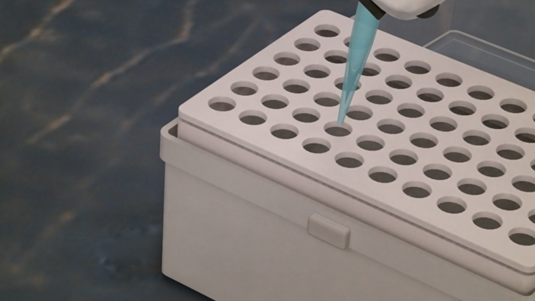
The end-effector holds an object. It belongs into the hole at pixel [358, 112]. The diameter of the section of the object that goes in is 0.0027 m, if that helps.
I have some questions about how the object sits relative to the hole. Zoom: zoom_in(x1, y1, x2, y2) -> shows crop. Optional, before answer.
zoom_in(260, 30, 420, 190)
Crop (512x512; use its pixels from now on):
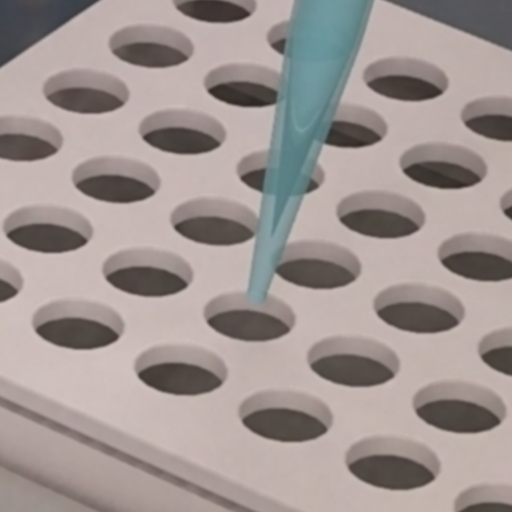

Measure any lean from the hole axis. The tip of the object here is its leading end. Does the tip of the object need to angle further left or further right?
Further right

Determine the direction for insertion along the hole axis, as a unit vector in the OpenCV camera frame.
[-0.06, 0.83, 0.56]

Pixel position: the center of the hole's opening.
[316, 263]

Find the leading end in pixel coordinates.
[255, 297]

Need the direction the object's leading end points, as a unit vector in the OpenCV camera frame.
[-0.15, 0.68, 0.72]

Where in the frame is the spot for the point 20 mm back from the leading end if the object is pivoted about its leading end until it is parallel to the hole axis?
[276, 97]

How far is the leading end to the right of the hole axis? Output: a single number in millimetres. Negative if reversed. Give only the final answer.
-5

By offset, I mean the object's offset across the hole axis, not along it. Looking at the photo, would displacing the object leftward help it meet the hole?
No

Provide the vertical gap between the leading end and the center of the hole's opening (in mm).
0

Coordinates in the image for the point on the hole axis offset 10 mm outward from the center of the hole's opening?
[327, 165]

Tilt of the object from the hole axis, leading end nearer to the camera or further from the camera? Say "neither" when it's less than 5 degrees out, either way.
further

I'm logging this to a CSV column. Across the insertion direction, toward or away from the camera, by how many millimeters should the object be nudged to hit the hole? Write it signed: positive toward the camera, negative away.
-7

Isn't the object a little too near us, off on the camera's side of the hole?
Yes
